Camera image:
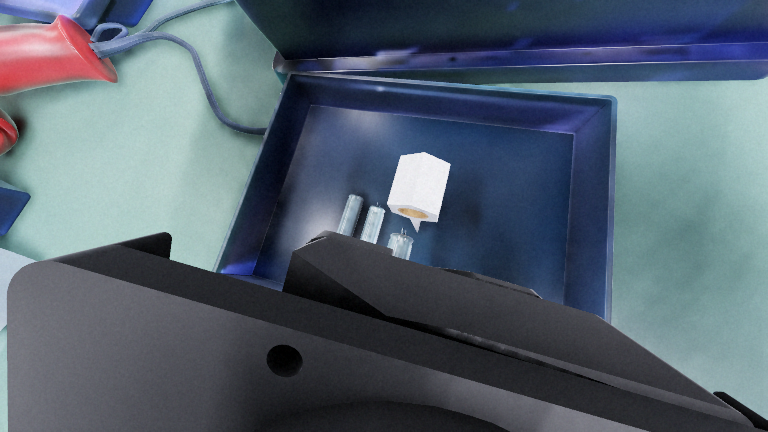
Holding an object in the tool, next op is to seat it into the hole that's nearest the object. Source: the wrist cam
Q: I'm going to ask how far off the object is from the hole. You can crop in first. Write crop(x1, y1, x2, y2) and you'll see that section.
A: crop(360, 200, 460, 300)
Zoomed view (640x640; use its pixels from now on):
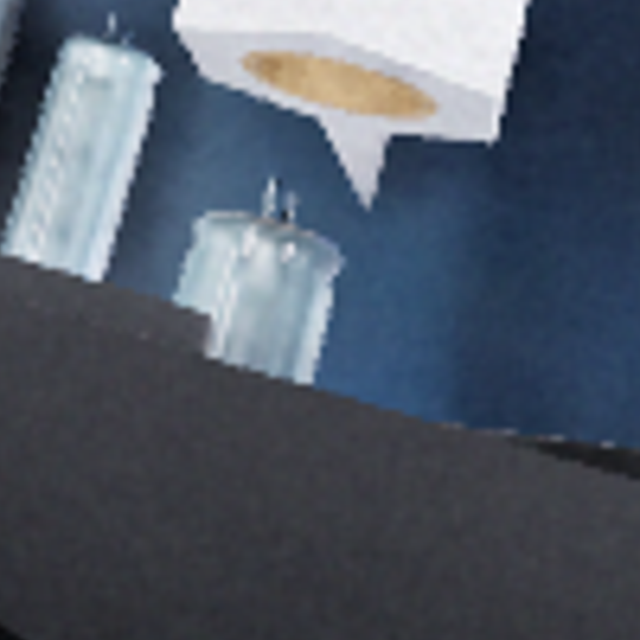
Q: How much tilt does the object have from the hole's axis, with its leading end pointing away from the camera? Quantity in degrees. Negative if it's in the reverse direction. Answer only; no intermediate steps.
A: -1
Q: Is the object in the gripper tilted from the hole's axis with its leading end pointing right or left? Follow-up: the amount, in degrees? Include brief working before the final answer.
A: Leading end at (284, 185)
10 mm back along its center line: (255, 291)
If it were straight, that would be at (255, 291)
The difference has a component of 0.2 px left
At about 11.16 px/mm, that's 0.2 / 11.16 = 0.0 mm
Its back end leans asin(0.0 / 10) = 0° that way
=> 0 degrees
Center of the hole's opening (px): (338, 86)
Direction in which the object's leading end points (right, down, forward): [0.27, -0.95, 0.18]
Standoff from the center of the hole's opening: 9.4 mm
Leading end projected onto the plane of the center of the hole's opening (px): (309, 88)
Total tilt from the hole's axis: 1 degree
